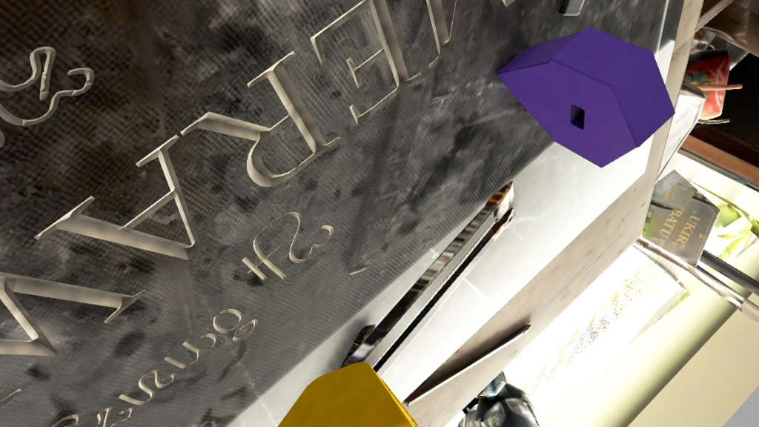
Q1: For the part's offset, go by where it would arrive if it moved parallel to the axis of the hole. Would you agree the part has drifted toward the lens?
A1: Yes

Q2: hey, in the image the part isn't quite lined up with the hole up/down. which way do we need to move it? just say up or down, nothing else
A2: up

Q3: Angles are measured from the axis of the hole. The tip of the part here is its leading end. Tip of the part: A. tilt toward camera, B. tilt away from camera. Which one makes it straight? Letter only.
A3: A

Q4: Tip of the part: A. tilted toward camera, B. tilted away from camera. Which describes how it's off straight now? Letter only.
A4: B

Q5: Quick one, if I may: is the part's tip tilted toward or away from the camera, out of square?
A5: Away

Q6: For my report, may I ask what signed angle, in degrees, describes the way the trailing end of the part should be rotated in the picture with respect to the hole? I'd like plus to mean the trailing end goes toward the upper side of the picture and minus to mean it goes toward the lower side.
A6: +6.4°

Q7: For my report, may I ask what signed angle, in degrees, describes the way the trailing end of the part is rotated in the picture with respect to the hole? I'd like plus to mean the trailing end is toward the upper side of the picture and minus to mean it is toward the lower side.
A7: -6.4°

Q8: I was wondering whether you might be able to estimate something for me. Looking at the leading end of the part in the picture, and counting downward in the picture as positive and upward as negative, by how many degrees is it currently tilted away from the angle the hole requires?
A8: -6.4°
